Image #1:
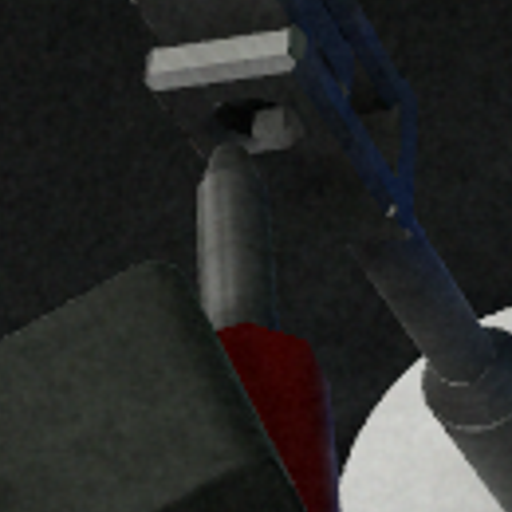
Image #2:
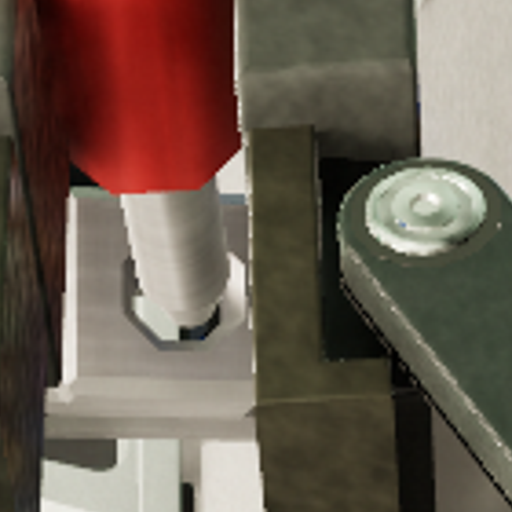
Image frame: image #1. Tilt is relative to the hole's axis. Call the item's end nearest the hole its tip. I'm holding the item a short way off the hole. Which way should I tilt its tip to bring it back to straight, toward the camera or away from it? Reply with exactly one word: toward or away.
toward
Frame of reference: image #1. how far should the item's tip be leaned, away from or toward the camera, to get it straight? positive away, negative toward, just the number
-20°
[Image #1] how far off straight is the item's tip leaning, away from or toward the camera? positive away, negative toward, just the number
+20°
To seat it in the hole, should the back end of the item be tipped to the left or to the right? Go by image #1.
left
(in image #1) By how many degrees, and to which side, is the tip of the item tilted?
6° to the left
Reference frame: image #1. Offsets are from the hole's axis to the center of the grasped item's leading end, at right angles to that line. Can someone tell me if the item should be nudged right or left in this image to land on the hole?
It should be nudged right.
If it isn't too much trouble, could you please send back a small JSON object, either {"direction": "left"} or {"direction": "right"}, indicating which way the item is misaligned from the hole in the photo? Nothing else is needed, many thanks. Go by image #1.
{"direction": "left"}
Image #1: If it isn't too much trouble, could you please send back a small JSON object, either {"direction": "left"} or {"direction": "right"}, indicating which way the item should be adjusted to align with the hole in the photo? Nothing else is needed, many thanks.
{"direction": "right"}
